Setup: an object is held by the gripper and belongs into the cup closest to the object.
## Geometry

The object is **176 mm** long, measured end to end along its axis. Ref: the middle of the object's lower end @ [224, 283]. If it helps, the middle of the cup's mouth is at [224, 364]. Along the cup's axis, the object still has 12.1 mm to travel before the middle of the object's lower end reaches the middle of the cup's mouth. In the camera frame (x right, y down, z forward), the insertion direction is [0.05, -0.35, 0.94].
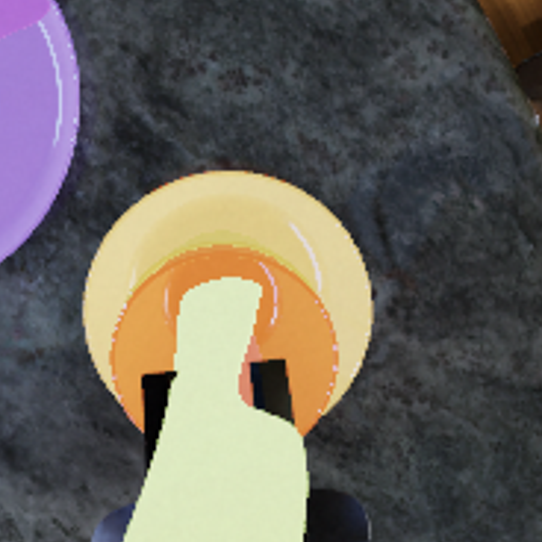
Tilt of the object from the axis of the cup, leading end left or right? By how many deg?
3 deg right
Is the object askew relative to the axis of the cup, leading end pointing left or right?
Right
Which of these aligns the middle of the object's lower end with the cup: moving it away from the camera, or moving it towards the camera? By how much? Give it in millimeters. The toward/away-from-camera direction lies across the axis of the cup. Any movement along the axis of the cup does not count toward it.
30.4 mm away
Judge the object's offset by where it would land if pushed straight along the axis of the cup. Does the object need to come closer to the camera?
No.
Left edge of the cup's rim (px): [115, 371]
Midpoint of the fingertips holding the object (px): [219, 383]
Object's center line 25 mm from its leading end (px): [220, 304]
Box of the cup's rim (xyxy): [115, 257, 332, 461]
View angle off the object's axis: 13 deg
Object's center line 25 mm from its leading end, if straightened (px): [226, 304]
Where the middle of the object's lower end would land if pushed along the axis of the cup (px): [223, 274]
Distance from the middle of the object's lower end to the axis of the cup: 30.4 mm
